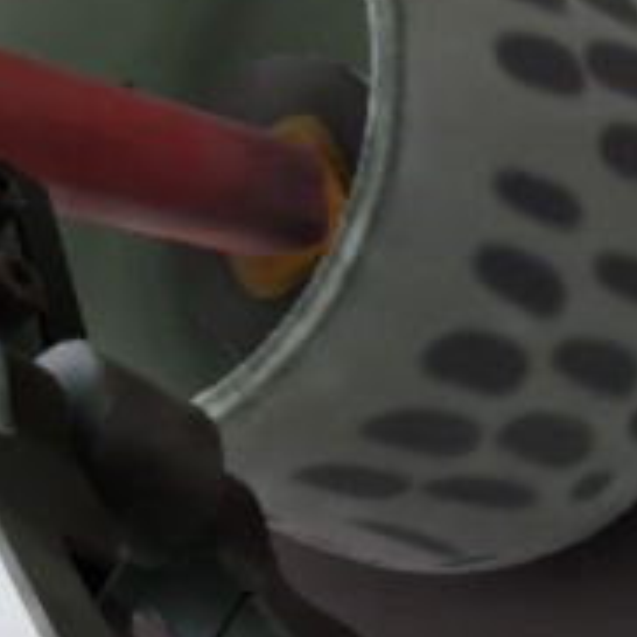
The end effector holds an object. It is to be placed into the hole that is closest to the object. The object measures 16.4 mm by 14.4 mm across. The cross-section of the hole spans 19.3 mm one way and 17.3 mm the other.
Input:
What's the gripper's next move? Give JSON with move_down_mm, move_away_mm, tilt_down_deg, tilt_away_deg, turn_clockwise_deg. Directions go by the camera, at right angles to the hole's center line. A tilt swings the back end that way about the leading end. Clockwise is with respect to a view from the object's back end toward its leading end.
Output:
{"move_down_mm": 0.4, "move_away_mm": 5.8, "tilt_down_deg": -2, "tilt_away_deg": 3, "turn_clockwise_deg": -20}

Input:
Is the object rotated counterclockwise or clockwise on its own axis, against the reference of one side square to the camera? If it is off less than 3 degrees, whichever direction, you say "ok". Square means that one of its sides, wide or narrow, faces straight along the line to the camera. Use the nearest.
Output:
Counterclockwise
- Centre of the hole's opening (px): (282, 204)
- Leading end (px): (274, 198)
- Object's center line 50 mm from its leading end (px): (41, 136)
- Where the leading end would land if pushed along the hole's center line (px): (316, 212)
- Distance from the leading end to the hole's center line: 5.8 mm
